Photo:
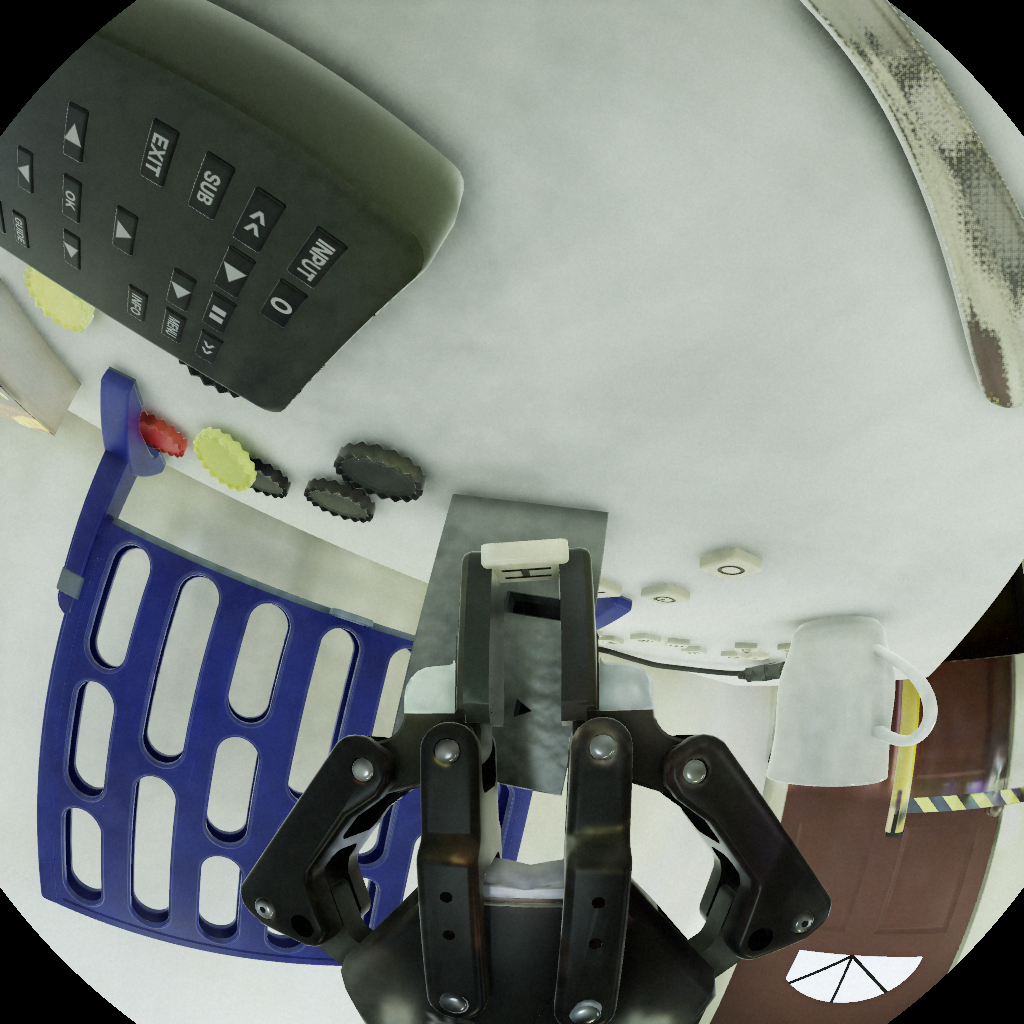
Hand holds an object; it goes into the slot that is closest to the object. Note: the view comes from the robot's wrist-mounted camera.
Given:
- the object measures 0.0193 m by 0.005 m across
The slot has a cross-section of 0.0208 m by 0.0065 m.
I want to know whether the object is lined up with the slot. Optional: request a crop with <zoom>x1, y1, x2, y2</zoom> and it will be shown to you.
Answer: <zoom>440, 530, 600, 690</zoom>
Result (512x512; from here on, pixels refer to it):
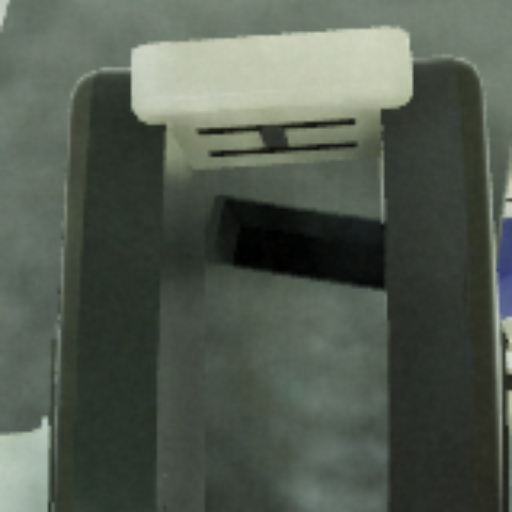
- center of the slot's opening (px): (321, 245)
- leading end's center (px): (286, 136)
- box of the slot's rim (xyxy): [211, 198, 431, 293]
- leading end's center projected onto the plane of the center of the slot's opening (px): (314, 215)
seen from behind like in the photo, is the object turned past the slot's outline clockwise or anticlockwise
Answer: anticlockwise
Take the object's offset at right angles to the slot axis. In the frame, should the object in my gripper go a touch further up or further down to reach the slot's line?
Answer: down
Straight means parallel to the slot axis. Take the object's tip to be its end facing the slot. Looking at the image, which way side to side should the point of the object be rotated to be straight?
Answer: Right
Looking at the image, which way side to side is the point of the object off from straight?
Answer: Left
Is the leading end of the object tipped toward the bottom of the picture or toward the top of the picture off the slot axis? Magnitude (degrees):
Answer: 3° up
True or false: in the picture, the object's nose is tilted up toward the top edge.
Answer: True
